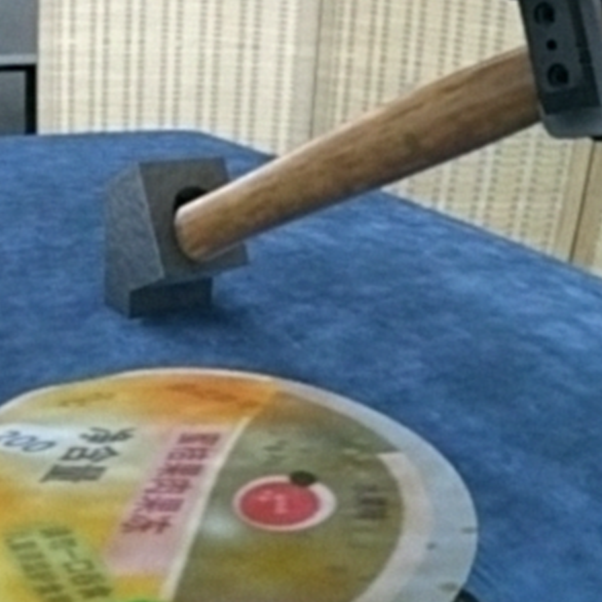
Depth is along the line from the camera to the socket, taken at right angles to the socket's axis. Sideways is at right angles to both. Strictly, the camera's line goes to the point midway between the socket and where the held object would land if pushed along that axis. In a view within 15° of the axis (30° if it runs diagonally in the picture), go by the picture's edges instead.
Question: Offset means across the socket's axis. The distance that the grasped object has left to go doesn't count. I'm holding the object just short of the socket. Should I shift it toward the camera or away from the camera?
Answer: I should shift it away from the camera.
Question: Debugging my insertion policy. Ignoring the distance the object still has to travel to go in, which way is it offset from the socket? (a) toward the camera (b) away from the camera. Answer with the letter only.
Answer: a
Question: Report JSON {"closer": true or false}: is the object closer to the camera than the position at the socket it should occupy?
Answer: {"closer": true}
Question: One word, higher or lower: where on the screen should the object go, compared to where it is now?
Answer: higher
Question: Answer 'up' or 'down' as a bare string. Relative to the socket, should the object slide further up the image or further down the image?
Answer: up
